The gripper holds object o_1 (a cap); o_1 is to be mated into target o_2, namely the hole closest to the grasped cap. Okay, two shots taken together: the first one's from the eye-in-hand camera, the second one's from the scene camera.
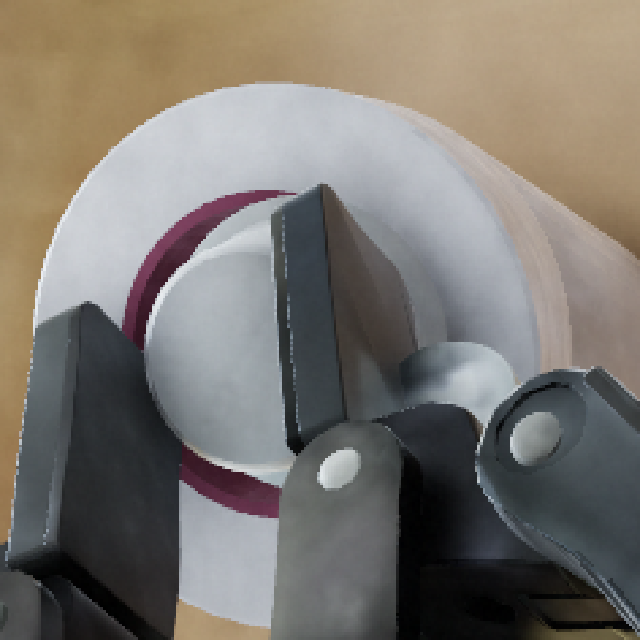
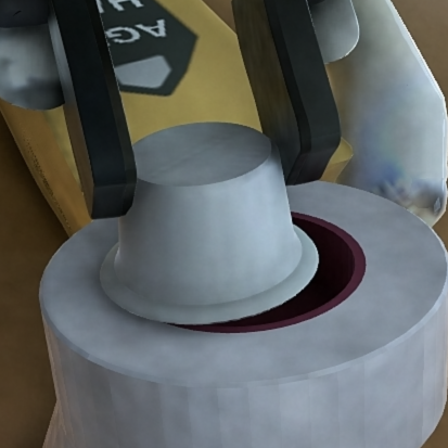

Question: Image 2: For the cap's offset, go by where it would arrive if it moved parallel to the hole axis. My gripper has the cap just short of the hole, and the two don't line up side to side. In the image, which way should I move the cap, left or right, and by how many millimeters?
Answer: Right, 6 mm
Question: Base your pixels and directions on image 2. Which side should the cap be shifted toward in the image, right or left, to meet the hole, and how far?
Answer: Right, 6 mm
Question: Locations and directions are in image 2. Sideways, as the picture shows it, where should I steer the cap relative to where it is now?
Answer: Further right
